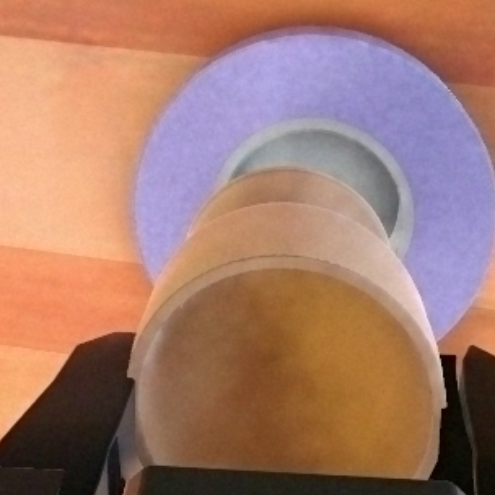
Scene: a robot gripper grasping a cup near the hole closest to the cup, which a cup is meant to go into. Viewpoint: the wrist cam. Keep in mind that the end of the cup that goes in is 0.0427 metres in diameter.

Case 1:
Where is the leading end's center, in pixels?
[286, 266]
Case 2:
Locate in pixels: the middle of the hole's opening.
[311, 216]
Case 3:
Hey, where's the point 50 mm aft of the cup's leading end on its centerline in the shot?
[283, 389]
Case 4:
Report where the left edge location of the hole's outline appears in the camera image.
[221, 209]
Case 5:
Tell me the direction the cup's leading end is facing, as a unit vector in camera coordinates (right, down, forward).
[0.10, -0.16, 0.98]
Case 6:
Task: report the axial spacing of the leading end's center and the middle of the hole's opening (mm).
37.5 mm
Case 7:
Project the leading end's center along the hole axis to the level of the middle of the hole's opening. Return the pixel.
[292, 207]
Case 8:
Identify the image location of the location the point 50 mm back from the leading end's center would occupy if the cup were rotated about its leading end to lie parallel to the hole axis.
[274, 397]
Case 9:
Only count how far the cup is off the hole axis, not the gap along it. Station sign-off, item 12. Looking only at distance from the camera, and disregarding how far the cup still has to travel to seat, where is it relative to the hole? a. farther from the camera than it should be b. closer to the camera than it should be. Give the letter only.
b
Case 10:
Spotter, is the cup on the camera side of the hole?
Yes
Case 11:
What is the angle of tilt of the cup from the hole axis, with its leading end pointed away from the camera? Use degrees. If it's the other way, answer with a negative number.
+1
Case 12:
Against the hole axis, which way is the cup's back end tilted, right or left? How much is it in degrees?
Right, 1°
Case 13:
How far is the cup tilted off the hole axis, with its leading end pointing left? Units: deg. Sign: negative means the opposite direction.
+1
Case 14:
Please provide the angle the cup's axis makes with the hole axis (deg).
2°
